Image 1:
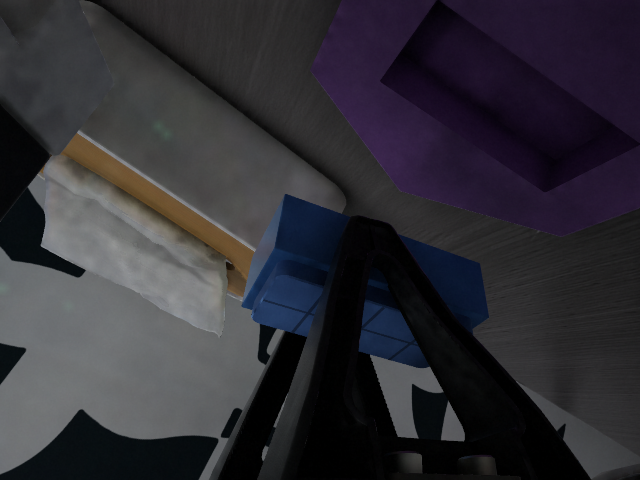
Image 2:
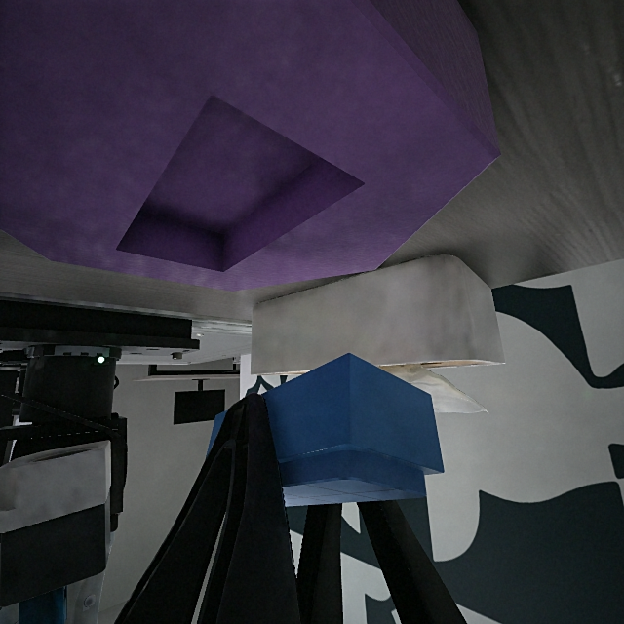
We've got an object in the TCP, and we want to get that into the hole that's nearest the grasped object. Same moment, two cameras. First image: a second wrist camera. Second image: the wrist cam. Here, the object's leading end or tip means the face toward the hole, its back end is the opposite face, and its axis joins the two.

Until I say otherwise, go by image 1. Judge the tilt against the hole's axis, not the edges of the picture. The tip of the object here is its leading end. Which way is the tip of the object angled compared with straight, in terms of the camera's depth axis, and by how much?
Away from the camera, 15°
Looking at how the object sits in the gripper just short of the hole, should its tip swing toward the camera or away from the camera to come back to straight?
Its tip should swing 15° toward the camera.
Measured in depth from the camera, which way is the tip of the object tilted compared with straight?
Away from the camera
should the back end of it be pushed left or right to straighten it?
left
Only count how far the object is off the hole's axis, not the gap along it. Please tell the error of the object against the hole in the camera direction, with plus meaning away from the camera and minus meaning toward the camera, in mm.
+30.1 mm
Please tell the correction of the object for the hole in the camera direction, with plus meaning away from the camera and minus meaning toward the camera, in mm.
-30.1 mm
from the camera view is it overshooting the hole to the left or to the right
to the left
